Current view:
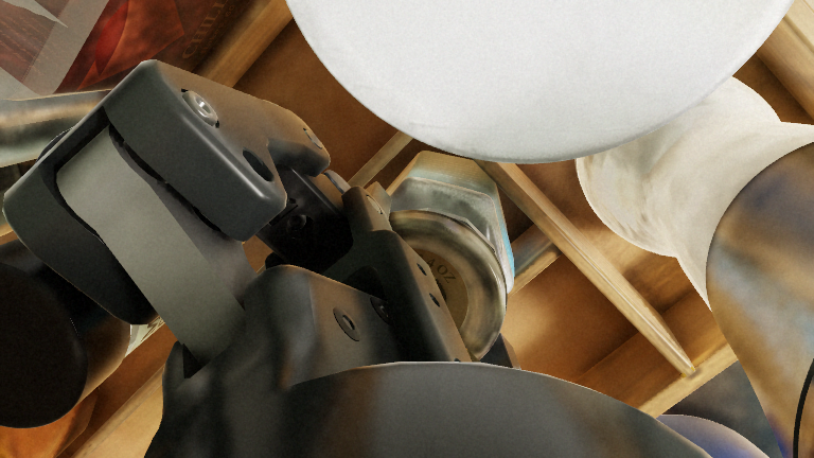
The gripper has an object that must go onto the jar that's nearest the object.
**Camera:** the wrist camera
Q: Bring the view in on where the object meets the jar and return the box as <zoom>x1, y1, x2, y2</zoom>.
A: <zoom>320, 150, 580, 410</zoom>
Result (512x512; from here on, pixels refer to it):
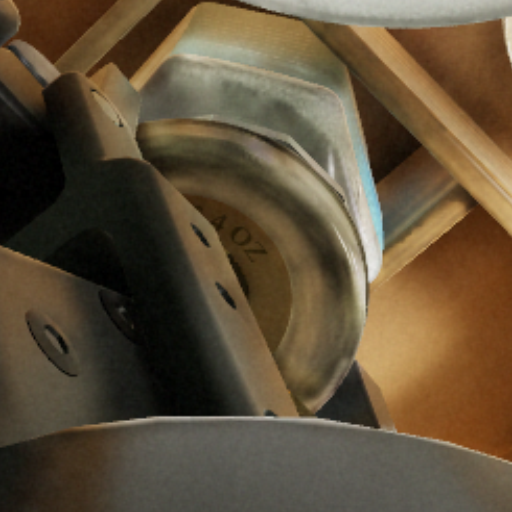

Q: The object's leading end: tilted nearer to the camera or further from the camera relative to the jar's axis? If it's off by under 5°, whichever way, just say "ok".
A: ok
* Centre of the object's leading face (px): [190, 284]
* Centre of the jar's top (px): [210, 264]
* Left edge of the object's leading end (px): [20, 240]
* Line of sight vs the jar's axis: 22.0°
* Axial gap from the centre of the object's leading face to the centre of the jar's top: 8.9 mm
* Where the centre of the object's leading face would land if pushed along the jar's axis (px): [196, 262]
